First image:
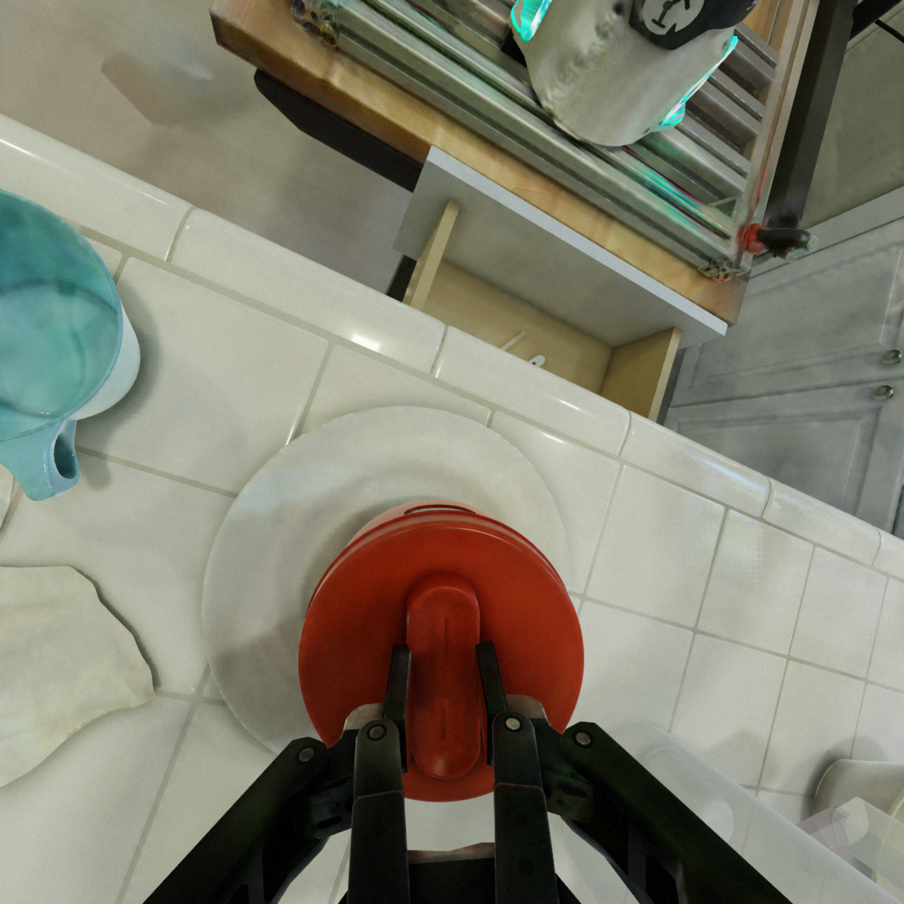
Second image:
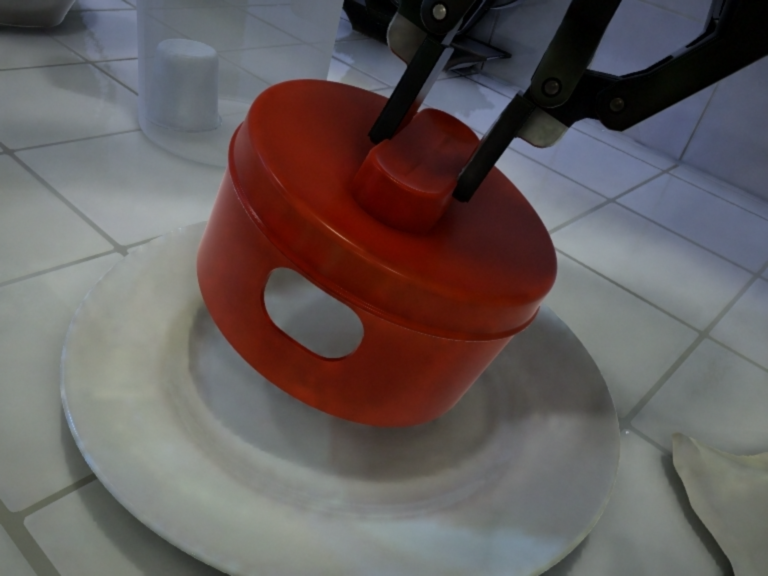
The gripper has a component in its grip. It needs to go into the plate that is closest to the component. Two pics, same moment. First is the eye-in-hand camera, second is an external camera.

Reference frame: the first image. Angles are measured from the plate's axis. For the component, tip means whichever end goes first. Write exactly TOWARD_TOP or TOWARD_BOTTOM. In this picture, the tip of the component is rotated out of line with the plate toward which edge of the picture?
TOWARD_TOP

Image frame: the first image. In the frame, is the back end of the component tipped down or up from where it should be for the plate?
down

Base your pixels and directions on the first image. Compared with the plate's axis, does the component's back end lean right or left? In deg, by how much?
14 degrees left

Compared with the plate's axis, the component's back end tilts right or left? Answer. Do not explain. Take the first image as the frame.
Left

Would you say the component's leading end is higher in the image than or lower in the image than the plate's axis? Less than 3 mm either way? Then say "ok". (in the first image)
Lower

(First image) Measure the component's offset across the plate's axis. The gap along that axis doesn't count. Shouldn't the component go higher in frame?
Yes

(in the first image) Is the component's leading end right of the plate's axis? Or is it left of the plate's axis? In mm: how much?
10 mm right
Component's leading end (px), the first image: [437, 606]
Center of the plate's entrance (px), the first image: [413, 588]
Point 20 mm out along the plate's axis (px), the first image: [422, 599]
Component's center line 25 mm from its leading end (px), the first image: [438, 626]
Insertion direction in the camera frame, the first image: [-0.31, 0.00, 0.95]
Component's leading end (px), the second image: [343, 301]
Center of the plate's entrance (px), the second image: [352, 348]
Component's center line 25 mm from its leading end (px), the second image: [371, 255]
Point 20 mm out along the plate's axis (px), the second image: [362, 308]
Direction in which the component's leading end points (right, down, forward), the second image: [-0.45, 0.71, 0.55]
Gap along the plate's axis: 15 mm
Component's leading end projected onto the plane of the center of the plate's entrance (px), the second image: [337, 329]
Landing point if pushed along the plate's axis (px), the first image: [430, 598]

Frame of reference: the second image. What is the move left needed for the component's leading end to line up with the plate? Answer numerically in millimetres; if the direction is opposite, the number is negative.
-8

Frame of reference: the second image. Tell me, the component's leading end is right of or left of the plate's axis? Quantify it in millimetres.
8 mm left

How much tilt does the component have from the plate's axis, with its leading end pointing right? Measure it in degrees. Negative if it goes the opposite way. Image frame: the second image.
-14

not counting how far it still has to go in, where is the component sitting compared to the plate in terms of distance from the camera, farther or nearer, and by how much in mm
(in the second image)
farther, 9 mm
